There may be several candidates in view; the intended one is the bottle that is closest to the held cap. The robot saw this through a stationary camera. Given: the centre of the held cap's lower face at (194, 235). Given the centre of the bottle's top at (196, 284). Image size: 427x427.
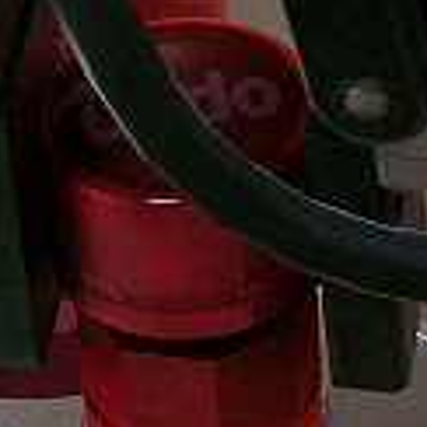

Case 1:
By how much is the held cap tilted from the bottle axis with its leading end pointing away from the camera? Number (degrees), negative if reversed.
4.0

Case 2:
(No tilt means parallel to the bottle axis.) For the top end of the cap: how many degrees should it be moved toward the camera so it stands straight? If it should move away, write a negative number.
-4.0°

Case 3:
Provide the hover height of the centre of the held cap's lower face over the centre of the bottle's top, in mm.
5.7 mm

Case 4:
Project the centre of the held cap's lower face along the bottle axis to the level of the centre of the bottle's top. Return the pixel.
(196, 280)
